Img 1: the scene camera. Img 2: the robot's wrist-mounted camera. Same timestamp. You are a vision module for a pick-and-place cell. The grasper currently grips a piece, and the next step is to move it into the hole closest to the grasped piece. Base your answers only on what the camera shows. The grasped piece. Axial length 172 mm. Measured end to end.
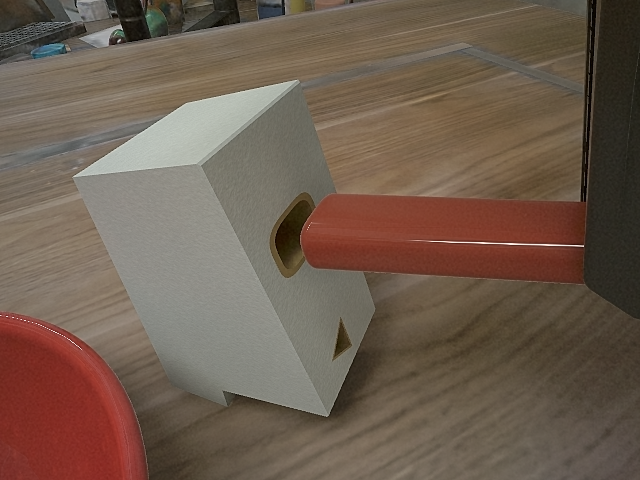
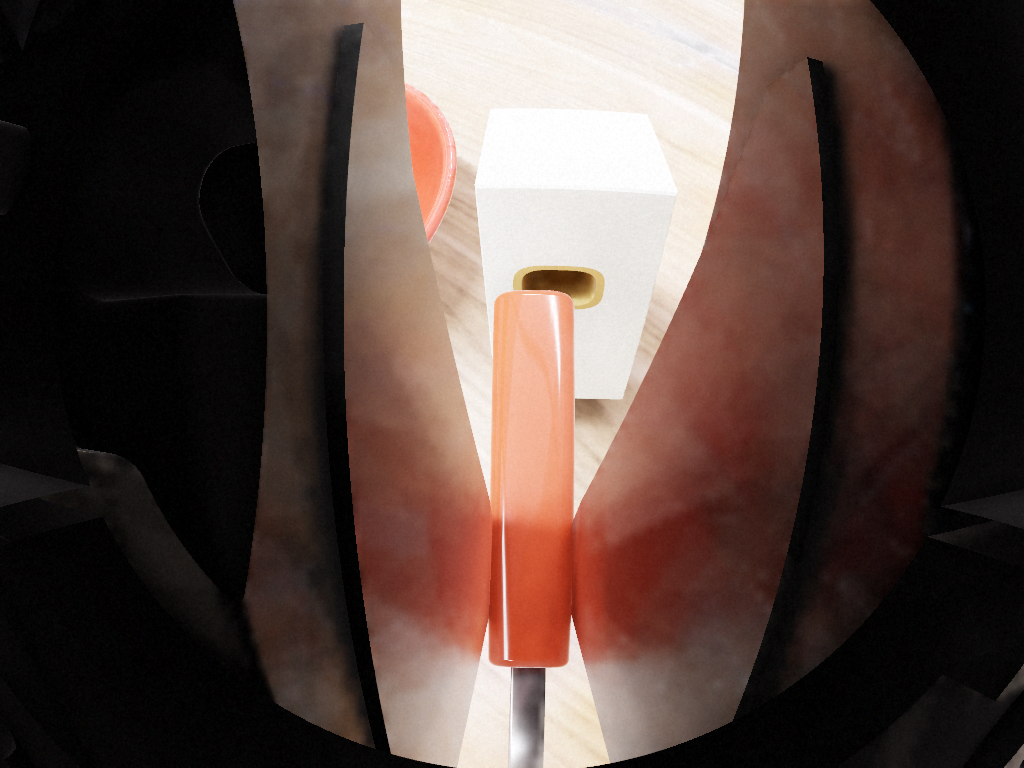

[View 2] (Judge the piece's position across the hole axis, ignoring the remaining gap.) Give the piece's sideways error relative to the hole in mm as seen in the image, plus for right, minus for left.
-6.7 mm
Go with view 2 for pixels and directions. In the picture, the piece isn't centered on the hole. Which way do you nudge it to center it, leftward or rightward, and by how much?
Rightward, 6.7 mm
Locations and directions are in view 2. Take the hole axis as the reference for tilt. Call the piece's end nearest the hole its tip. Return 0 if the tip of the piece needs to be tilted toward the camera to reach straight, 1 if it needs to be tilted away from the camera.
1
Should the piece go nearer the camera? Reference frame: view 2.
No
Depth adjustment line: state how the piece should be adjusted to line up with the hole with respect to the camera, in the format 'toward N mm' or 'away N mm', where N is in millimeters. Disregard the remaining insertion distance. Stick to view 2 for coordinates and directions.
away 6.7 mm
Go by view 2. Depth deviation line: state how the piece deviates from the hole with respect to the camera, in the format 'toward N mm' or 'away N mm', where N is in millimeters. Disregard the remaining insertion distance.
toward 6.7 mm
